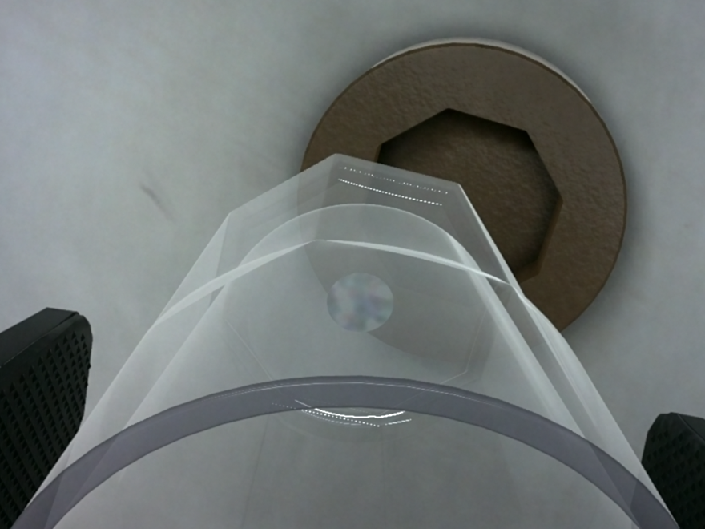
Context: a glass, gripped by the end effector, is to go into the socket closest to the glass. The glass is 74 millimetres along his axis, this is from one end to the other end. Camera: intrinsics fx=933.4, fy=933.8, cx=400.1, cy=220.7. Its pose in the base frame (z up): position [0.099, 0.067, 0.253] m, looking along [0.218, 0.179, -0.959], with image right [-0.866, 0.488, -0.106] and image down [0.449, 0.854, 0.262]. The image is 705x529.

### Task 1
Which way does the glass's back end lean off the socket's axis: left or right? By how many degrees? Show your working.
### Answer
Leading end at (360, 298)
50 mm back along its center line: (354, 510)
If it were straight, that would be at (292, 455)
The difference has a component of 58.8 px right
At about 8.99 px/mm, that's 58.8 / 8.99 = 6.5 mm
Its back end leans asin(6.5 / 50) = 7° that way, so its leading end points left
Answer: Right, 7°
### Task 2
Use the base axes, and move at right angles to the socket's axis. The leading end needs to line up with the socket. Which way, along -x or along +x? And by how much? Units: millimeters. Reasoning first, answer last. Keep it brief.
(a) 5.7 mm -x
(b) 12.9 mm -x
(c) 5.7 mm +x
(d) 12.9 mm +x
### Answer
Move right ≈ 11.7 mm, along [-0.87, 0.49, 0.00]
Move down in the image ≈ 9.2 mm, along [0.49, 0.87, 0.00]
x: 11.7 × -0.87 + 9.2 × 0.49 = -5.7 mm
Answer: a
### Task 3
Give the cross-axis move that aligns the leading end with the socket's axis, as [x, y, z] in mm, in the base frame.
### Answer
[-5.6, 13.8, 0.0]
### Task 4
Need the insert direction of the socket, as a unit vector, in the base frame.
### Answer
[0.00, 0.00, -1.00]
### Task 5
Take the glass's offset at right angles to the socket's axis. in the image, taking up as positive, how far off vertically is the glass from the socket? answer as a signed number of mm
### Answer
+9.2 mm
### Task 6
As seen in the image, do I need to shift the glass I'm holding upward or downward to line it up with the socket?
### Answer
downward
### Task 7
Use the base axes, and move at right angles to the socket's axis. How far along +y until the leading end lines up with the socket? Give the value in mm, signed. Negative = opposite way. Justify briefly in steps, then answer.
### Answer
Move right ≈ 11.7 mm, along [-0.87, 0.49, 0.00]
Move down in the image ≈ 9.2 mm, along [0.49, 0.87, 0.00]
y: 11.7 × 0.49 + 9.2 × 0.87 = 13.7 mm
Answer: 13.7
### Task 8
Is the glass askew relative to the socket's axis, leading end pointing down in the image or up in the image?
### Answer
Up
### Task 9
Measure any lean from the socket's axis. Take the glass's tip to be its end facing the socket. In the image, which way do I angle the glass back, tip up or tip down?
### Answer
Tip down
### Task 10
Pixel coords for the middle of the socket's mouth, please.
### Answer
(459, 210)
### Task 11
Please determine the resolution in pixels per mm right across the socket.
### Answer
3.9
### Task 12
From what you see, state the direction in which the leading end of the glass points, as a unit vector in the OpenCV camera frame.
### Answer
[-0.03, -0.39, 0.92]
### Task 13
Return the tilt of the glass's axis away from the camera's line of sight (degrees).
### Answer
28°
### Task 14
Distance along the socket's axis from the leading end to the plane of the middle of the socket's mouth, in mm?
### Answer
Hard to tell from nearly end-on: about 74 to 99 mm. A look from the side would settle it.
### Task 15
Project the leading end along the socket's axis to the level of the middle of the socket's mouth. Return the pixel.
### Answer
(414, 174)
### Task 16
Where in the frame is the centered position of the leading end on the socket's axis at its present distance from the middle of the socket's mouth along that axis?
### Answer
(432, 355)
